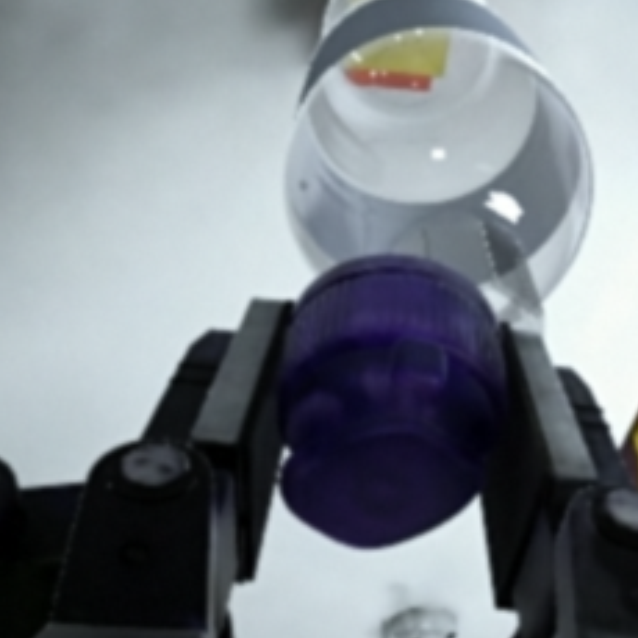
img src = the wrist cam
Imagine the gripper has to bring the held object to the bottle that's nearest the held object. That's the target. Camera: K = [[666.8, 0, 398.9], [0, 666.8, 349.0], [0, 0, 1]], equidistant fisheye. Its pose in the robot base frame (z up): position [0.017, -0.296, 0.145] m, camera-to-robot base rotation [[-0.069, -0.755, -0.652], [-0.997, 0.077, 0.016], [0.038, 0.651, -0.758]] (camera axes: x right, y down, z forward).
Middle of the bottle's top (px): [468, 348]
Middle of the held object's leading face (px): [393, 344]
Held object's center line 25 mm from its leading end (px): [386, 475]
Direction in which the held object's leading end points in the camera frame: [0.03, -0.64, 0.77]

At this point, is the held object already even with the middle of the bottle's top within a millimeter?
No
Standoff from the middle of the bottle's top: 5.4 mm
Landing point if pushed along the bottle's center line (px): [392, 322]
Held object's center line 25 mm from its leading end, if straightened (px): [399, 477]

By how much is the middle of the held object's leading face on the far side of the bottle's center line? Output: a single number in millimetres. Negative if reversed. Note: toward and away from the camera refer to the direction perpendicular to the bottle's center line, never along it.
-7.2

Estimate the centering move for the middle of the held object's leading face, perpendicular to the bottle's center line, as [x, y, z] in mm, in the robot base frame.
[-6.6, -11.9, 0.0]

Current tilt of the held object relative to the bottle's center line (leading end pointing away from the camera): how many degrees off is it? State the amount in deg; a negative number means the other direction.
1

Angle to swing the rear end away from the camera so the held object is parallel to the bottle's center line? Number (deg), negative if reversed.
1

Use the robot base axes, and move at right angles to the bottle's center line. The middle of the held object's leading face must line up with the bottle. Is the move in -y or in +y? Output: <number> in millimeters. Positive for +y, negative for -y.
-11.9

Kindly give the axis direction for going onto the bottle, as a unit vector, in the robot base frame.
[0.00, 0.00, -1.00]

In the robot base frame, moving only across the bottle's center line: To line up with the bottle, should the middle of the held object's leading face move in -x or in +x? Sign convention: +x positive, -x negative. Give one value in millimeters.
-6.6

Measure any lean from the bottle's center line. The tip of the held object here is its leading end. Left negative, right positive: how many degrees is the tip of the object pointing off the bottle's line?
4°
